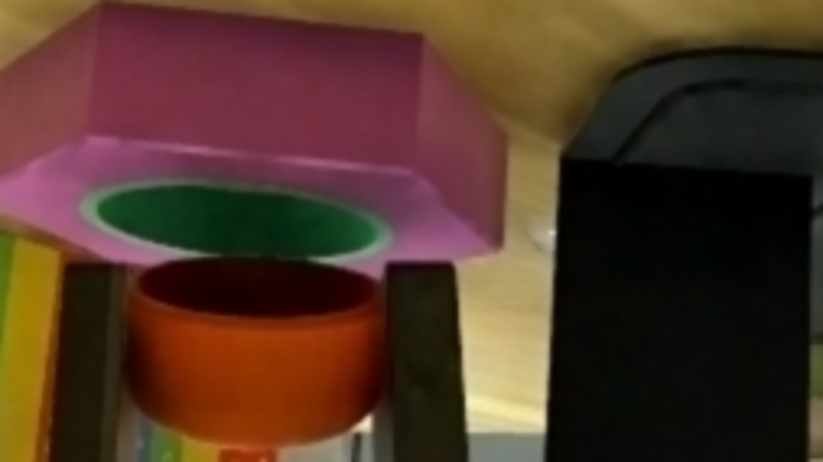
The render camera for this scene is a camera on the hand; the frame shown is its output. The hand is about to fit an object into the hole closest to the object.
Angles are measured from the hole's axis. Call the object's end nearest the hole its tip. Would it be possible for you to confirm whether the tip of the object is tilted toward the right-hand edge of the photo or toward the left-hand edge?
It is tilted toward the left-hand edge.
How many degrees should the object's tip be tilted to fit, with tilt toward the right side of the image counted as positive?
3°
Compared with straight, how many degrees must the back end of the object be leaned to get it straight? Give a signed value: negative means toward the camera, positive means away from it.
-26°
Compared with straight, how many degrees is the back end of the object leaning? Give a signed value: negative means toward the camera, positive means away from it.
+26°
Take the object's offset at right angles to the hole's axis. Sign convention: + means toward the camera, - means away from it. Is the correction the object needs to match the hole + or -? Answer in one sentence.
The correction is -.
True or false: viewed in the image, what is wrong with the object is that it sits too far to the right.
True
